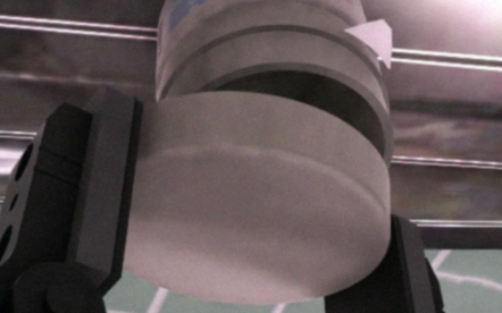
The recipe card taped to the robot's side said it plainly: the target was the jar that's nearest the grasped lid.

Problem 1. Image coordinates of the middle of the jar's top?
[277, 157]
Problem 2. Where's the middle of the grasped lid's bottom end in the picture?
[243, 184]
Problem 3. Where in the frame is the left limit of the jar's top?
[160, 170]
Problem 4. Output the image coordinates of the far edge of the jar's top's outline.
[284, 236]
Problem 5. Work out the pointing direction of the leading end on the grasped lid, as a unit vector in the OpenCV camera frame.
[0.07, -0.80, 0.60]
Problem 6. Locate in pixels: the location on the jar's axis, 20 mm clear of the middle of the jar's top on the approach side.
[287, 232]
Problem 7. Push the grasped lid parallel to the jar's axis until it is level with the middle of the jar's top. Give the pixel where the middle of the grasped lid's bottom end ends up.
[240, 147]
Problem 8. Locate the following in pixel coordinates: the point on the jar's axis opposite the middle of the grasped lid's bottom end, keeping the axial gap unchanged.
[282, 194]
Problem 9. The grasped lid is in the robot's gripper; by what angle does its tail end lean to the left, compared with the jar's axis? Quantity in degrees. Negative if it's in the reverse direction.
9.1
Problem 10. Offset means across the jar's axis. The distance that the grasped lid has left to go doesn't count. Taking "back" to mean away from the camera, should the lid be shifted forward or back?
back
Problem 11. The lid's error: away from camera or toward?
Toward the camera.
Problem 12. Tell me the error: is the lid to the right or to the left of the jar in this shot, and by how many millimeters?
To the left, 7 millimeters
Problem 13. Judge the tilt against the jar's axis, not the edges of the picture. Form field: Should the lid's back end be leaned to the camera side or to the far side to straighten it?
The back end should be leaned 11.2° to the camera side.
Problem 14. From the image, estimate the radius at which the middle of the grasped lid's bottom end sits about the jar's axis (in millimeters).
8 mm
